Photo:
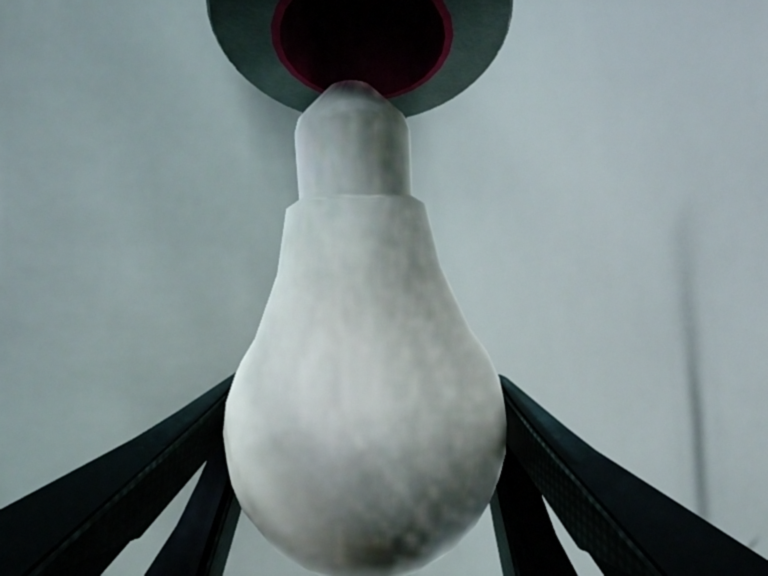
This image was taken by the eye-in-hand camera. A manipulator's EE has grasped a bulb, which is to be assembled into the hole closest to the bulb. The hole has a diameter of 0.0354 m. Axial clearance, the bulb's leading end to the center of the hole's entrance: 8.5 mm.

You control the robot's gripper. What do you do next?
Tilt the bulb's tail end 11° towards the camera, pivoting on its leading end. Shift the bulb 3.1 mm right and 1.8 mm towards the camera. Then guide it straight in.
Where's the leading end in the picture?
[350, 90]
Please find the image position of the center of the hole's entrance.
[363, 48]
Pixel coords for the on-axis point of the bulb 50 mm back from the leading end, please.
[362, 309]
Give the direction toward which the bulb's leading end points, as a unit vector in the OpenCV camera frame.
[-0.05, -0.99, -0.12]
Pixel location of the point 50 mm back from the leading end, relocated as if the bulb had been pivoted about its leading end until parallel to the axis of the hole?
[356, 313]
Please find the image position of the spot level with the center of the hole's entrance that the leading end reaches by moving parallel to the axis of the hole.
[349, 54]
